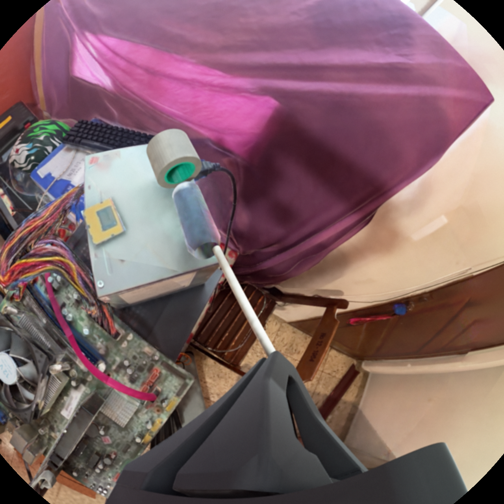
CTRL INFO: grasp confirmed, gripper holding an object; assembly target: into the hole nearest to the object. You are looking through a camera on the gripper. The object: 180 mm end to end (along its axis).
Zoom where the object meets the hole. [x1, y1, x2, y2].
[140, 150, 270, 280]
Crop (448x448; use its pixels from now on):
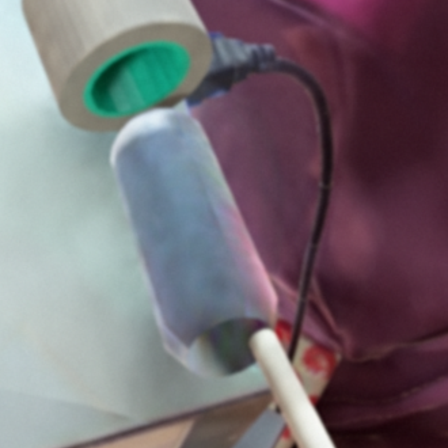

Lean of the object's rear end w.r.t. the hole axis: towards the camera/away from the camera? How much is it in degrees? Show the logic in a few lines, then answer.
If it were straight, the object would be seen about 59° from end-on
It's seen about 37° from end-on
Its rear end leans 59 - 37 = 22° towards the camera, so its leading end points away from the camera
So: 22° towards

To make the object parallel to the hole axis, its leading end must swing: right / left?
left

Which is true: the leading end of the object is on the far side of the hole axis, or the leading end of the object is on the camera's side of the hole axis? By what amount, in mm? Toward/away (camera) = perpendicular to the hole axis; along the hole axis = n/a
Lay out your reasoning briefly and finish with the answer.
Leading end at [154, 138], hole at [137, 80]
Gap along the axis ≈ 13.9 mm
Pushed straight in, it lands at [133, 94]
Its miss has a component of 10.6 px away from the camera
Scale that way ≈ 2.36 px/mm
Offset = 10.6 / 2.36 = 4.5 mm
So: 4.5 mm to the far side

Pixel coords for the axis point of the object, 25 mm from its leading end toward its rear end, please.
[180, 206]

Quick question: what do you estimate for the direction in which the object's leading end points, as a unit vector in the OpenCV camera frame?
[-0.42, -0.75, 0.51]

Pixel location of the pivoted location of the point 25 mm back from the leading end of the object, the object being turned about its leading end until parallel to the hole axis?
[197, 227]
